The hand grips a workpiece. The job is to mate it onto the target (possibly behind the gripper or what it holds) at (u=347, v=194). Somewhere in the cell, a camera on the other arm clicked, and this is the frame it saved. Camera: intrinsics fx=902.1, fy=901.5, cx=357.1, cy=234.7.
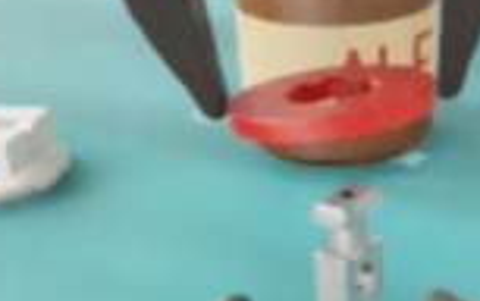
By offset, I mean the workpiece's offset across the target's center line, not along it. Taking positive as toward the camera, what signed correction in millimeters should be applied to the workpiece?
+2.2 mm

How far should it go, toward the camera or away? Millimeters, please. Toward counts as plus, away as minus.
+2.2 mm

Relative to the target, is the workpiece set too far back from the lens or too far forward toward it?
Too far back from the lens, 2.2 mm.

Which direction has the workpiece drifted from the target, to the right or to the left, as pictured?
It has drifted to the left.

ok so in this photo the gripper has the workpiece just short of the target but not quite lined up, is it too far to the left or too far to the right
too far to the left

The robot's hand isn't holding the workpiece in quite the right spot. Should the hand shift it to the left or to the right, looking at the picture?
It should shift it to the right.

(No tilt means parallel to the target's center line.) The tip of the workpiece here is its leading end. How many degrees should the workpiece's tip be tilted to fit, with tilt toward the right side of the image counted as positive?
-5°

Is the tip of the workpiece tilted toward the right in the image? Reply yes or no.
yes

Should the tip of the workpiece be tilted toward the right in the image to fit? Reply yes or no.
no

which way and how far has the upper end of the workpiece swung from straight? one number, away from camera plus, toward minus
+7°

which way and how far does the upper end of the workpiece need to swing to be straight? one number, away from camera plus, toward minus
-7°

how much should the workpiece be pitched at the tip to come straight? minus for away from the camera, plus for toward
-7°
